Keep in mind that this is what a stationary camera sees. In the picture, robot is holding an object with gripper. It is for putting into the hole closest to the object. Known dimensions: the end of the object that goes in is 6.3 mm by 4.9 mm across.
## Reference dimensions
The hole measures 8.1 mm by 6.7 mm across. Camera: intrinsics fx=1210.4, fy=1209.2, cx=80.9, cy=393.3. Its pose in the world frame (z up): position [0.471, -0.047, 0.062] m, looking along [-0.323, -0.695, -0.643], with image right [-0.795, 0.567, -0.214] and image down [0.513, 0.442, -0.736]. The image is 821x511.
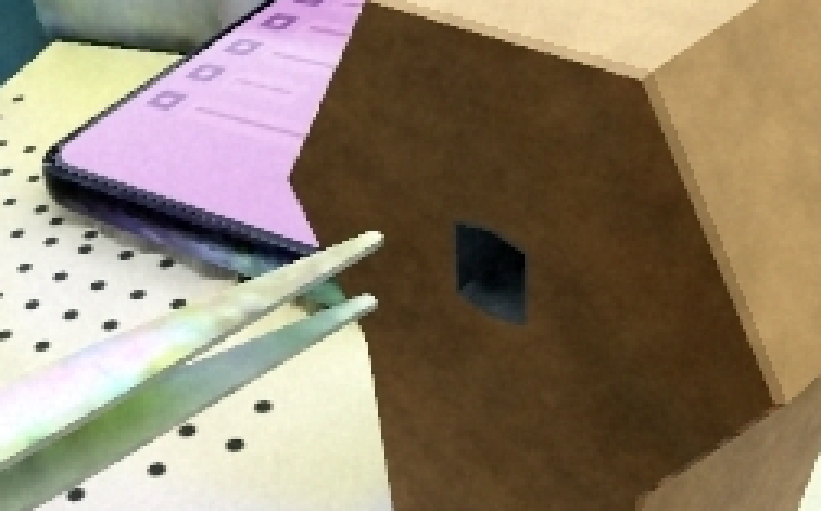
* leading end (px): (375, 269)
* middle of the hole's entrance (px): (489, 273)
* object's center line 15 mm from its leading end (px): (220, 344)
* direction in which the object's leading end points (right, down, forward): [0.82, -0.39, 0.43]
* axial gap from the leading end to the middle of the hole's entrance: 12.2 mm
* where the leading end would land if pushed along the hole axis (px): (488, 193)
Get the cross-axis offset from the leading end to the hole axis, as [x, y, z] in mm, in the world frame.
[0.0, 0.2, -7.6]
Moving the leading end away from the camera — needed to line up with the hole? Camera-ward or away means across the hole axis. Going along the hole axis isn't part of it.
yes
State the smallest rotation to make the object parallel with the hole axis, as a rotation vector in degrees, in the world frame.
[0, 9, 0]
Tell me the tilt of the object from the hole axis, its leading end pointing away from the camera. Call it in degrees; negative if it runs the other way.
7.2
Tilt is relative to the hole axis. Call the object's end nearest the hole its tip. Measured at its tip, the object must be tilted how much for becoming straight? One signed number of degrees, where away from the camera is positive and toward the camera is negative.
-7.2°
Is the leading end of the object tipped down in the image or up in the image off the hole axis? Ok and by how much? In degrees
6.0° down
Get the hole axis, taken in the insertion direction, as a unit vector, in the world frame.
[-1.00, 0.00, 0.00]
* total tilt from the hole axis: 9.4°
